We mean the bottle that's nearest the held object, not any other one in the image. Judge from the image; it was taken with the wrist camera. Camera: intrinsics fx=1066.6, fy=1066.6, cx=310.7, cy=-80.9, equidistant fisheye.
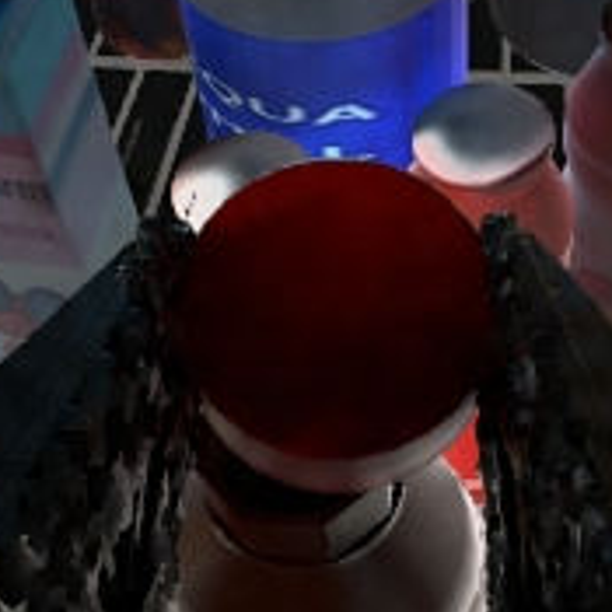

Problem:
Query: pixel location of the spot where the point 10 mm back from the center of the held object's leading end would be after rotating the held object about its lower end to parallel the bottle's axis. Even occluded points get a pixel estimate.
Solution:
(332, 288)
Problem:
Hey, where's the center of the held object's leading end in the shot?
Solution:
(340, 344)
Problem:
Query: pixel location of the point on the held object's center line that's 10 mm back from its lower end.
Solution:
(338, 318)
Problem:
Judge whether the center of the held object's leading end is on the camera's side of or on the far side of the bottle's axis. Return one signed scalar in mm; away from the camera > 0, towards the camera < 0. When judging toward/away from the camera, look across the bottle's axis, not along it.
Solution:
-3.2
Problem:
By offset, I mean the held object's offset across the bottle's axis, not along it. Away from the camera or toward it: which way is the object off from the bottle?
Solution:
toward
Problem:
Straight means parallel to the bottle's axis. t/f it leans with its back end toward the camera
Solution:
true
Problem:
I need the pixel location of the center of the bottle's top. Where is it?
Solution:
(292, 437)
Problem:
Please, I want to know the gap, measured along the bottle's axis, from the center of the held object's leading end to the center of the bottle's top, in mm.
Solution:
24.1
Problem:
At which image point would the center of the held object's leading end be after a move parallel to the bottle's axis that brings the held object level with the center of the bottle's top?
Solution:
(354, 449)
